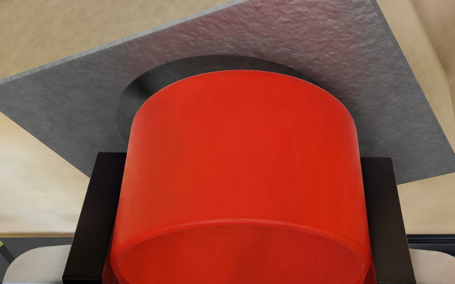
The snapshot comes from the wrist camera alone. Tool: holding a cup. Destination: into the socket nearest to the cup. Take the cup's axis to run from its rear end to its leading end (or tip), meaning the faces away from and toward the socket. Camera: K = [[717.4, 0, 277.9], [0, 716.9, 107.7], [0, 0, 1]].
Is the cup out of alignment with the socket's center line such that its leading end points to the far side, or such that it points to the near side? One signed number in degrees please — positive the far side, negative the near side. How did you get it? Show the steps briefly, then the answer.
If it were straight, the cup would be seen about 56° from end-on
It's seen about 58° from end-on
Its rear end leans 58 - 56 = 2° to the far side, so its leading end points to the near side
Final answer: -2
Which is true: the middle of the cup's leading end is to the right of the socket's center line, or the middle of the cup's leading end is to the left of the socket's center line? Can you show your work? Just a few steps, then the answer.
Leading end at (244, 129), socket at (228, 126)
Gap along the axis ≈ 3.6 mm
Pushed straight in, it lands at (245, 116)
Its miss has a component of 16.1 px right
Scale that way ≈ 4.26 px/mm
Offset = 16.1 / 4.26 = 3.8 mm
Final answer: right
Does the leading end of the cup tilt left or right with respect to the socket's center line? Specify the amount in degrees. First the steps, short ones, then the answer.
Leading end at (244, 129)
30 mm back along its center line: (242, 252)
If it were straight, that would be at (239, 249)
The difference has a component of 2.3 px right
At about 4.86 px/mm, that's 2.3 / 4.86 = 0.5 mm
Its rear end leans asin(0.5 / 30) = 1° that way, so its leading end points left
Final answer: left, 1°
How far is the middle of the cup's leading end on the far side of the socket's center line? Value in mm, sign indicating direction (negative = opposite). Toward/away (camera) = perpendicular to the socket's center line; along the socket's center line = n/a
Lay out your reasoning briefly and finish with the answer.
Leading end at (244, 129), socket at (228, 126)
Gap along the axis ≈ 3.6 mm
Pushed straight in, it lands at (245, 116)
Its miss has a component of 11.0 px to the near side
Scale that way ≈ 2.43 px/mm
Offset = 11.0 / 2.43 = 4.5 mm
Final answer: -4.5
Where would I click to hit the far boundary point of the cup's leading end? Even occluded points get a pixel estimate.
(241, 179)
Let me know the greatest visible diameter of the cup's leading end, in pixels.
216 px
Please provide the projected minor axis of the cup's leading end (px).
115 px
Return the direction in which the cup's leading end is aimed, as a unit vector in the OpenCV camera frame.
[-0.01, -0.83, 0.55]
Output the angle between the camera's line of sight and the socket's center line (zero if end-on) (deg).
56°
